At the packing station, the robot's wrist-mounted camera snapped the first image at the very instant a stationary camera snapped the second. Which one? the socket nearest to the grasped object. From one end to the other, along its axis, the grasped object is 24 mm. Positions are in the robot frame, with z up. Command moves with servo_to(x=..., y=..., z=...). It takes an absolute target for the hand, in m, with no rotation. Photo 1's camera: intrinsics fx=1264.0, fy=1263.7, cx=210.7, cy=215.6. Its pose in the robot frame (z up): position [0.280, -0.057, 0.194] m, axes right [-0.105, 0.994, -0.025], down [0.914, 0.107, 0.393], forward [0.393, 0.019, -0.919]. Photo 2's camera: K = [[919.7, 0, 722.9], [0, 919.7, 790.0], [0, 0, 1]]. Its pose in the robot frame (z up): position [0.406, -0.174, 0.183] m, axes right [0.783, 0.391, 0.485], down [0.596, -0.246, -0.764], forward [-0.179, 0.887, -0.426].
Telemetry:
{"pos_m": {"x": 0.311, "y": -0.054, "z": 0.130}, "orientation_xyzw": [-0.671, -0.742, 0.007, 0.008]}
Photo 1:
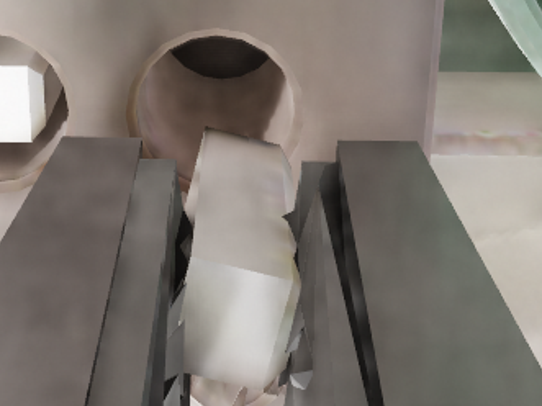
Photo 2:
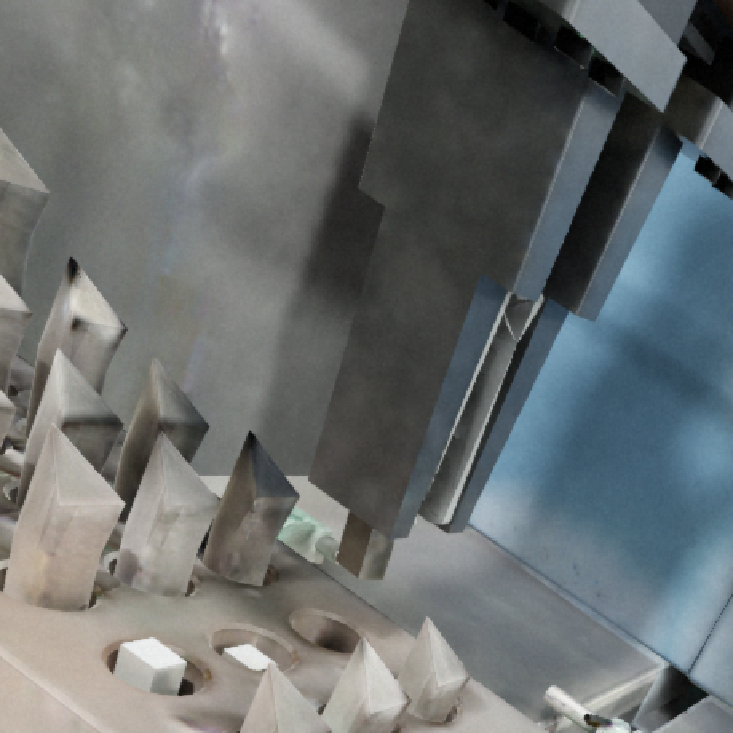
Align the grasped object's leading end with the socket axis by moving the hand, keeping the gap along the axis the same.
servo_to(x=0.311, y=-0.056, z=0.130)
